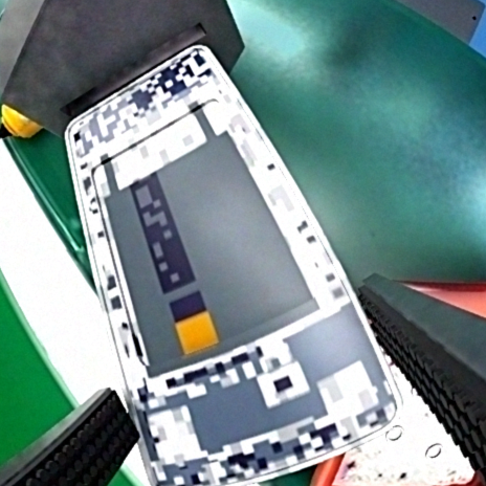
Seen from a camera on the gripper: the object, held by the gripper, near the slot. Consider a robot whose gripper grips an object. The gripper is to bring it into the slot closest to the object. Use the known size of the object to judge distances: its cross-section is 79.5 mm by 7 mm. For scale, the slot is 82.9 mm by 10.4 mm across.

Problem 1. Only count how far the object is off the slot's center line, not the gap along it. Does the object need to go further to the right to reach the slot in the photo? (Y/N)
Y
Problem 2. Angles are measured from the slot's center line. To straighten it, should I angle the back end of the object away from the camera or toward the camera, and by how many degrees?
Away from the camera, 9 degrees
